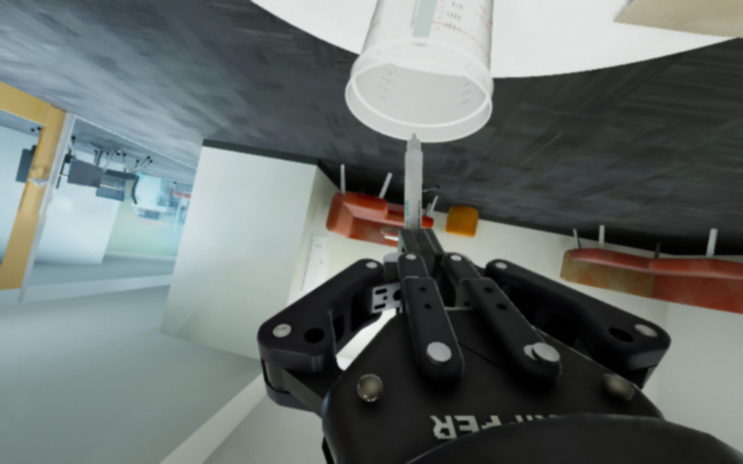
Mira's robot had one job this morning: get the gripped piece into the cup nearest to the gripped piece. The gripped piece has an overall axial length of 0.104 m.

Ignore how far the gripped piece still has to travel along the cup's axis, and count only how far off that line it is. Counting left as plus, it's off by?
-2.1 mm
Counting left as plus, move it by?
2.1 mm
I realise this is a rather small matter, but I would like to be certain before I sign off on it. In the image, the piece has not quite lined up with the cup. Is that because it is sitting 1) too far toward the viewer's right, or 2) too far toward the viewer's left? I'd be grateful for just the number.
1
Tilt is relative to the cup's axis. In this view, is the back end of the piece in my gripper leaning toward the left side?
No
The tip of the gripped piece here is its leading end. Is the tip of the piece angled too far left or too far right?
Too far left
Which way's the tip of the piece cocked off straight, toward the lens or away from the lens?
Away
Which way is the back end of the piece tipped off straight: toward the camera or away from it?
The back end is tipped toward the camera.
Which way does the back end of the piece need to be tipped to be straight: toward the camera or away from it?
The back end needs to be tipped away from the camera.
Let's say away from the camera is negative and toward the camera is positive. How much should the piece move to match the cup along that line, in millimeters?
+12.6 mm
